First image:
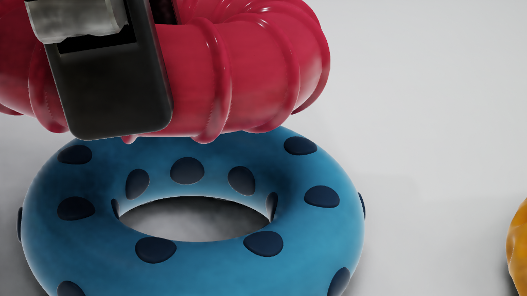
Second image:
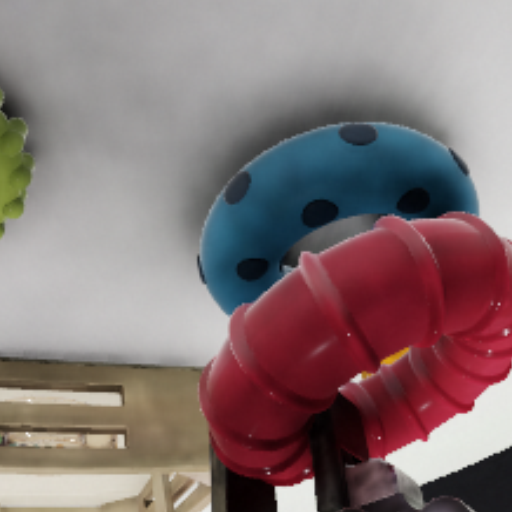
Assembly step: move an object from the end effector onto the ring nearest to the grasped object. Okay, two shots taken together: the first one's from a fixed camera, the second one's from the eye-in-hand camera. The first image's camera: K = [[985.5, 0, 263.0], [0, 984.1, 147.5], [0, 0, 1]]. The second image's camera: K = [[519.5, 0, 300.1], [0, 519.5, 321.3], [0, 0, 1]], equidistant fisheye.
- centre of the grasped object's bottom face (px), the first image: (142, 97)
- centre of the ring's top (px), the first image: (195, 172)
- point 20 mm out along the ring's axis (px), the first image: (196, 108)
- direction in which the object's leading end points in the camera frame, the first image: [-0.09, 0.94, 0.33]
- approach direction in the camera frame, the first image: [-0.06, 0.86, 0.51]
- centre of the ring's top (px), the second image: (356, 280)
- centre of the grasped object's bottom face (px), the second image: (354, 325)
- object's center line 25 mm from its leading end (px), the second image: (397, 399)
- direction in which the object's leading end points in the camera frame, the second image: [-0.39, -0.75, 0.54]
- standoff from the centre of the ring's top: 23 mm
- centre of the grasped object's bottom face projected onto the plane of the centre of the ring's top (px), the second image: (334, 262)
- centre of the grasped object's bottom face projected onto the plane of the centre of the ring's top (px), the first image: (143, 169)
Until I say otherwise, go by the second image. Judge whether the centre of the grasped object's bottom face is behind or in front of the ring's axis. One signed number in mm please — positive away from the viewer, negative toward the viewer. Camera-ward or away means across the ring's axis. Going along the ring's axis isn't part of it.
-14
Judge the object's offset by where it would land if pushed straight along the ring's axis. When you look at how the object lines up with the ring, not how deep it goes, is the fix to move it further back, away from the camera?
Yes
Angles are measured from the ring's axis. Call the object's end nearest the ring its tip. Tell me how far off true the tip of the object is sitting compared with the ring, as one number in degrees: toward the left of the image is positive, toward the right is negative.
10.9°
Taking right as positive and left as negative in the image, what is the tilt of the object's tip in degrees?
-10.9°
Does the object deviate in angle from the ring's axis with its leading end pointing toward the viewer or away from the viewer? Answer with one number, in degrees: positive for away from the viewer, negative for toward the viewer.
1.7
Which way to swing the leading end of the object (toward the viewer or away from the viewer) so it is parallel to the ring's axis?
toward
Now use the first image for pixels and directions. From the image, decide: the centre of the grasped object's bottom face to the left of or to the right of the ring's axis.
left
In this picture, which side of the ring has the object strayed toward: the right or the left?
It has strayed toward the left.
